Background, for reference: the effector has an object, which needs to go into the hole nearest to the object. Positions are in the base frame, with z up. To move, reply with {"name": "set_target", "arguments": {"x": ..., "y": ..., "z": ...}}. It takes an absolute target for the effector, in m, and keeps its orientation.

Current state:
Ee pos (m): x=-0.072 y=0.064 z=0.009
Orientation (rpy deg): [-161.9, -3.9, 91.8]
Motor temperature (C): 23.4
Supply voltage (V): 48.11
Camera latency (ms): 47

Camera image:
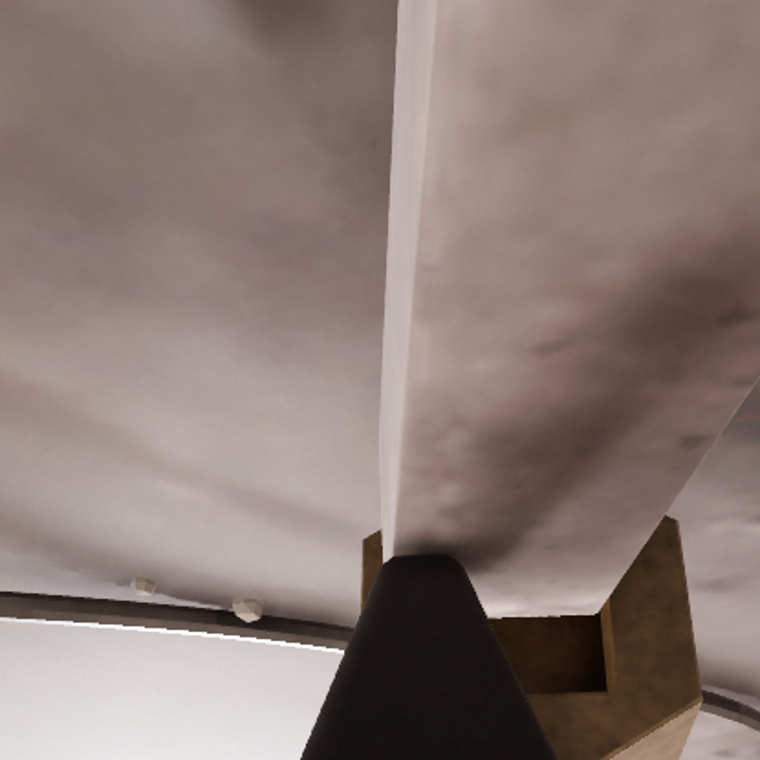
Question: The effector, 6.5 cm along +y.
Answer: {"name": "set_target", "arguments": {"x": -0.072, "y": 0.129, "z": 0.009}}
